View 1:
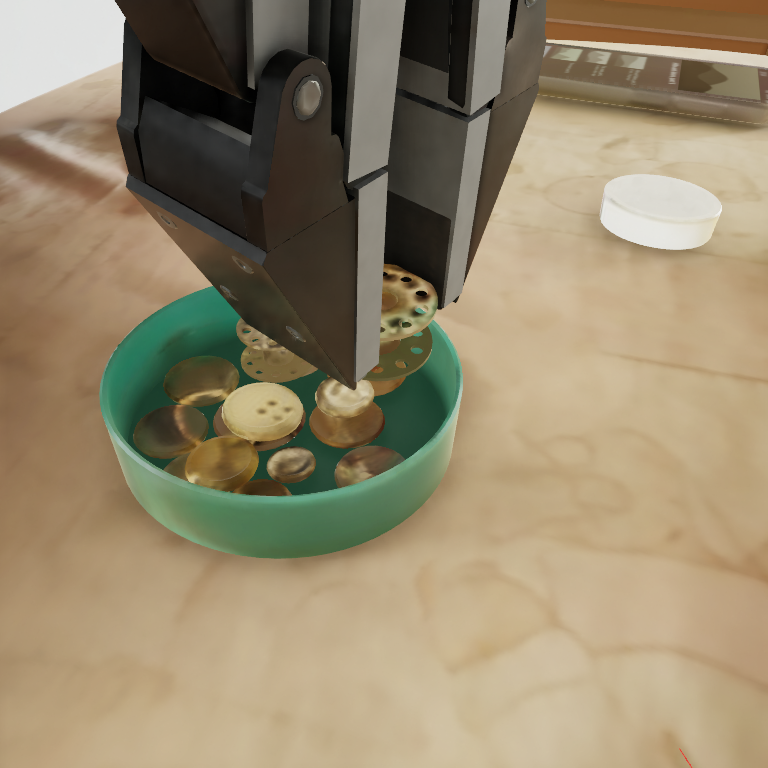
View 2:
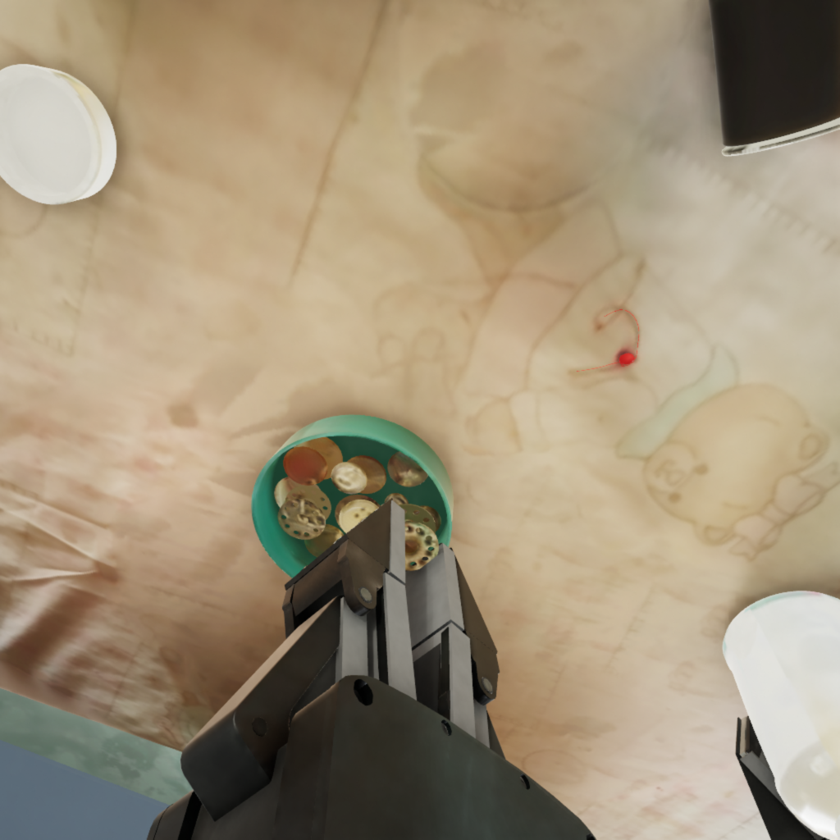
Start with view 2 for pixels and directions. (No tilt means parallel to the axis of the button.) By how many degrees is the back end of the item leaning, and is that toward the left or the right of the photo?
8°, toward the right.

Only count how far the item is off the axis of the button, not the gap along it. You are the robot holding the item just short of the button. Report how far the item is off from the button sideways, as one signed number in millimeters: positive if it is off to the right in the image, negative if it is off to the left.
+4.7 mm

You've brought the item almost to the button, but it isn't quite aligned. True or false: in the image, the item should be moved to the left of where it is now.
True
